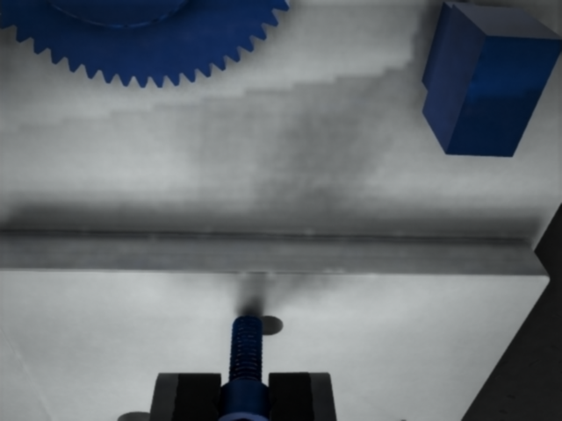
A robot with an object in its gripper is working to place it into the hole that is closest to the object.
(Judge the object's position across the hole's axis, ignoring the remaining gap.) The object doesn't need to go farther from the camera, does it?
Yes, it does.

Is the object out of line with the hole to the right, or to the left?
left

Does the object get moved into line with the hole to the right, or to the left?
right
